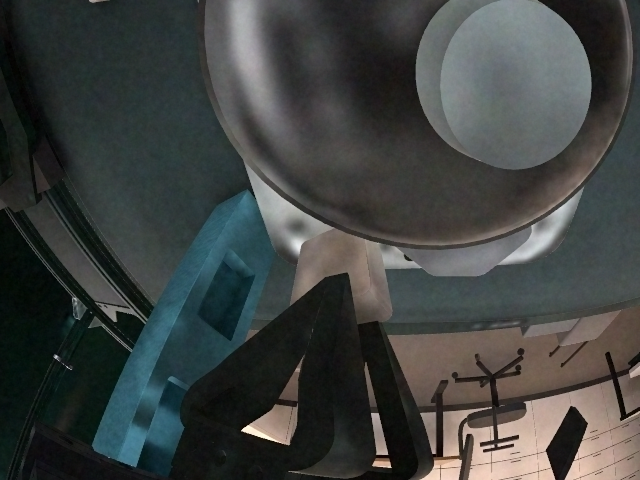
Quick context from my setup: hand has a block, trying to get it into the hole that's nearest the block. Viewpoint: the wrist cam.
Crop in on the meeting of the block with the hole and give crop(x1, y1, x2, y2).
crop(180, 150, 440, 410)
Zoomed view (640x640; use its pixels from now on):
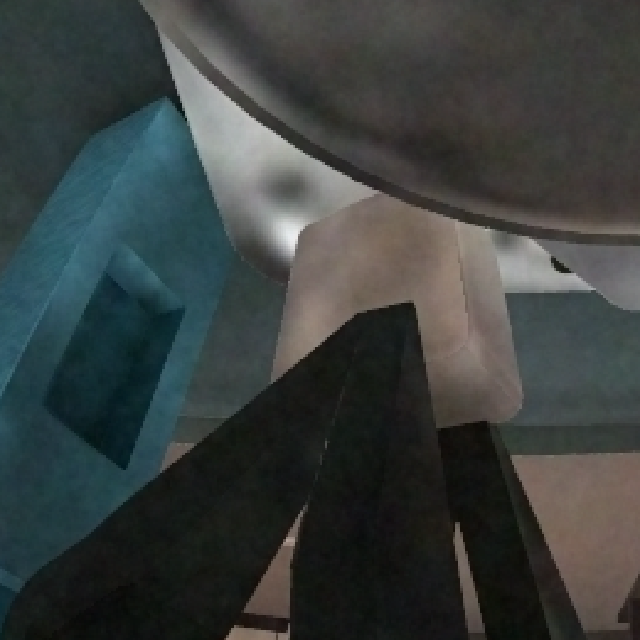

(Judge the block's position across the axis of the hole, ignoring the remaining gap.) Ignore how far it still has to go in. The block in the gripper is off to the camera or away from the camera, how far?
Away from the camera, 12.4 mm.

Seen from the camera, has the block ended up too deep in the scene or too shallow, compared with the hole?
Too deep

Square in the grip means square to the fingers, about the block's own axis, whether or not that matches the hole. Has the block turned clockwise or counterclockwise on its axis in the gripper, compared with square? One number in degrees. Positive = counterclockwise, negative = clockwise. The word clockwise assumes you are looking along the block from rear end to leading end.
1

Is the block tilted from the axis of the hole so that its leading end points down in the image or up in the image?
Down

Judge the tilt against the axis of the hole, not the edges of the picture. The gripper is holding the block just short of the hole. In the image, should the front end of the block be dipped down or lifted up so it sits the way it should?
up

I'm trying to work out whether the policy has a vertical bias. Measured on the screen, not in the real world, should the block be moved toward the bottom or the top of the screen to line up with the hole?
Top

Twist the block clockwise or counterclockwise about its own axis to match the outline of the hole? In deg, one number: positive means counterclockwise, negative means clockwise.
-2
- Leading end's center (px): (314, 335)
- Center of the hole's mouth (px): (121, 350)
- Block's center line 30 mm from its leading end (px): (455, 288)
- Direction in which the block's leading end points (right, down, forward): [-0.83, 0.34, 0.43]
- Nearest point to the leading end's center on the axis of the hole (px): (270, 310)
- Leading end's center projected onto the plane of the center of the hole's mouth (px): (167, 370)
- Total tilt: 4 degrees
